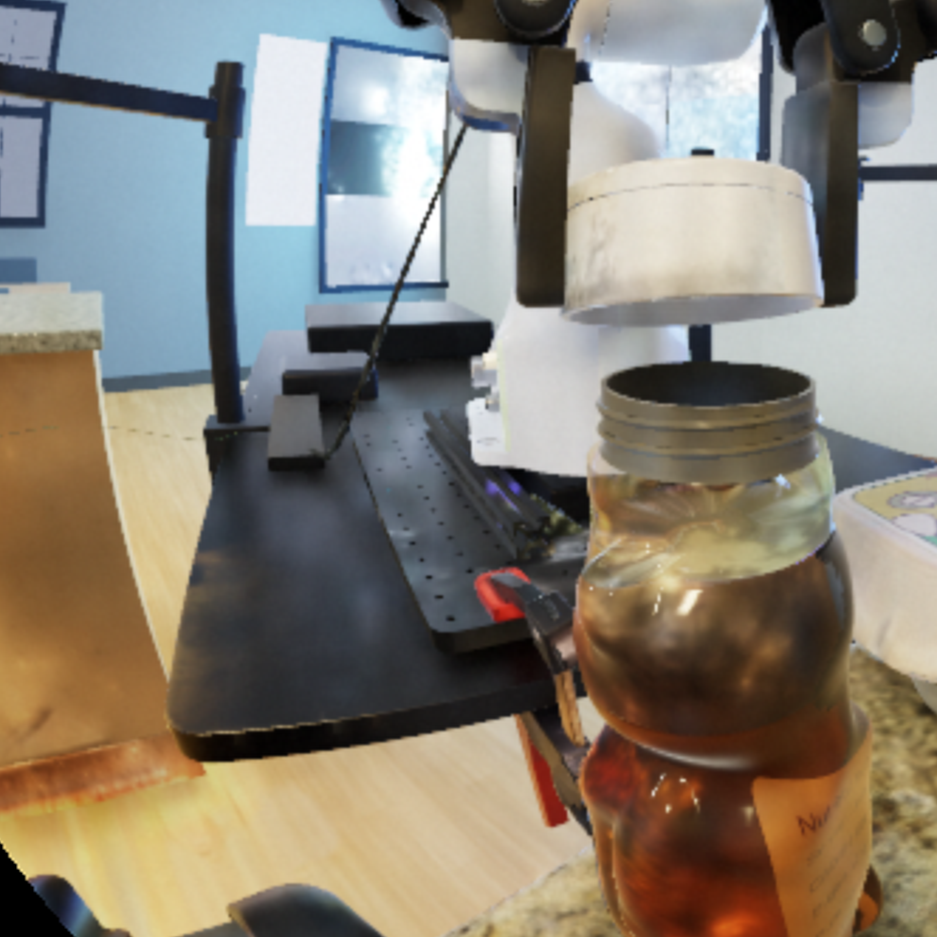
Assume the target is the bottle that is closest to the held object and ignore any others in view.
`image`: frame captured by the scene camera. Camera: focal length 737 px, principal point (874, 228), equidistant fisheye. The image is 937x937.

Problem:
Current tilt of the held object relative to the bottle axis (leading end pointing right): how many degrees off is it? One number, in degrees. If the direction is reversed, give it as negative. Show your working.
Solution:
Leading end at (692, 313)
10 mm back along its center line: (688, 249)
If it were straight, that would be at (692, 248)
The difference has a component of 4.3 px left
At about 6.41 px/mm, that's 4.3 / 6.41 = 0.7 mm
Its upper end leans asin(0.7 / 10) = 4° that way, so its leading end points right
=> 4
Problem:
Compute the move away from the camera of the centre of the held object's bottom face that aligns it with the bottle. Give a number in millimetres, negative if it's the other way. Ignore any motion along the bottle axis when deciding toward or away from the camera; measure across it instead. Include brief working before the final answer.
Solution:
Leading end at (692, 313), bottle at (708, 381)
Gap along the axis ≈ 10.1 mm
Pushed straight on, it lands at (693, 377)
Its miss has a component of 3.4 px farther from the camera
Scale that way ≈ 1.36 px/mm
Offset = 3.4 / 1.36 = 2.5 mm
=> -2.5
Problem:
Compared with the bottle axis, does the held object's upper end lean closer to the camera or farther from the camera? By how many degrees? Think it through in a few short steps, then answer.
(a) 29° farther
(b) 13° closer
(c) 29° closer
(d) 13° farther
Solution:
If it were straight, the held object would be seen about 83° from end-on
It's seen about 96° from end-on
Its upper end leans 96 - 83 = 13° farther from the camera, so its leading end points closer to the camera
=> d
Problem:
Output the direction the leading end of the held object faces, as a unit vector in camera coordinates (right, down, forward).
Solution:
[0.10, 0.97, -0.20]
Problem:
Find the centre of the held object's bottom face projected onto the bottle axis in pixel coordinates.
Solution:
(707, 315)
